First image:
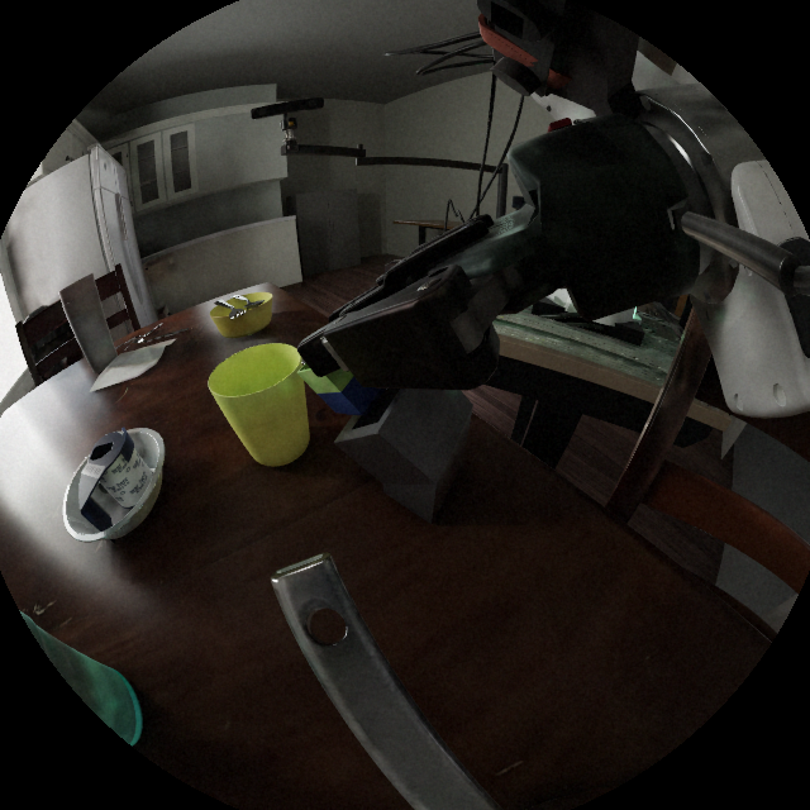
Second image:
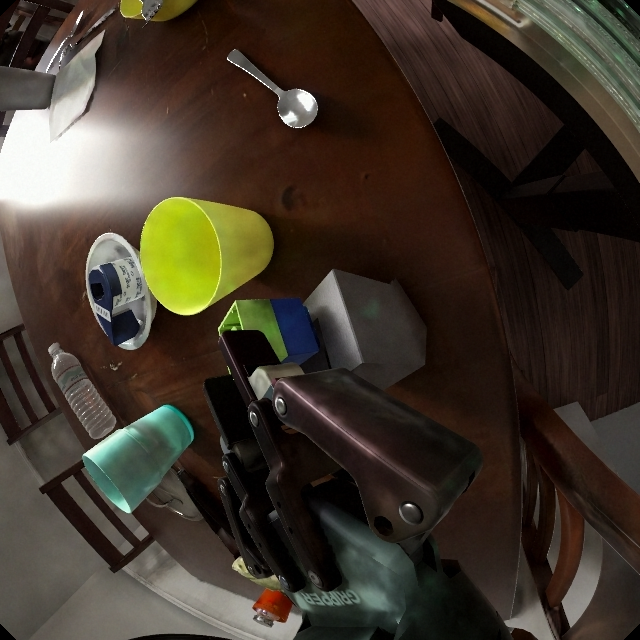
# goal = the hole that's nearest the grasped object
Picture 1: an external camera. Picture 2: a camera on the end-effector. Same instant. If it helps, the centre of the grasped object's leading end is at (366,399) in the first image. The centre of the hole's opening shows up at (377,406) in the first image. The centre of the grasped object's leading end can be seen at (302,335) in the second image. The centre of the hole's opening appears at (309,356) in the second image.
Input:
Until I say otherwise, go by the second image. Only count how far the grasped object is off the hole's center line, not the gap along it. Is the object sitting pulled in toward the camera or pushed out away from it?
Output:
Pushed out away from the camera, 2 mm.

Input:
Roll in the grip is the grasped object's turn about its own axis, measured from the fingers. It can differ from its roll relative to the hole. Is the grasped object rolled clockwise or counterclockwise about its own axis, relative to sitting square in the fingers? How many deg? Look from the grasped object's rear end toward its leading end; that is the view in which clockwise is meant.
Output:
19° clockwise

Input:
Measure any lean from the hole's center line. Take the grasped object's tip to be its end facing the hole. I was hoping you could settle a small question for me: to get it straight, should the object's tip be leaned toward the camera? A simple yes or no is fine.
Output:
Yes

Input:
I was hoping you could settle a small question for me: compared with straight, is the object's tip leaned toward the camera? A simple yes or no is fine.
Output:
No

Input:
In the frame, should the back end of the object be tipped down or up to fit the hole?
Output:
up

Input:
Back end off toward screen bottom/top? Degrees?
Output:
Toward screen bottom, 11°

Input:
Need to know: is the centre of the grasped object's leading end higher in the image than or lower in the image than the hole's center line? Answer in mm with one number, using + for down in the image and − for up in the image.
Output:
-12

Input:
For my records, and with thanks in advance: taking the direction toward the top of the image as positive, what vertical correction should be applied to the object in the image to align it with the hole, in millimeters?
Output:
-12 mm

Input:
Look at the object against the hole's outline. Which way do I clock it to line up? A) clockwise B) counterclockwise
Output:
B

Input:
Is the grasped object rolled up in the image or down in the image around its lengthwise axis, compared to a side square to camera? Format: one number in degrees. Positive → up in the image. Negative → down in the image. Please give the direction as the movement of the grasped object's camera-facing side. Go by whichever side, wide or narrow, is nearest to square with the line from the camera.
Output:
21
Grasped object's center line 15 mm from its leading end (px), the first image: (352,383)
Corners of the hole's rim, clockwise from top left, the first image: (376,393), (405,381), (378,422), (351,430)
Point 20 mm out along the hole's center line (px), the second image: (278,354)
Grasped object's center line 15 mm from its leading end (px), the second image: (279,337)
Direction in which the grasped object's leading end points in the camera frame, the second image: [0.78, -0.07, 0.62]
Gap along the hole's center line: 5 mm
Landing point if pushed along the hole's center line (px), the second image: (308,335)
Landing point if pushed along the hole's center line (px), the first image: (371,404)
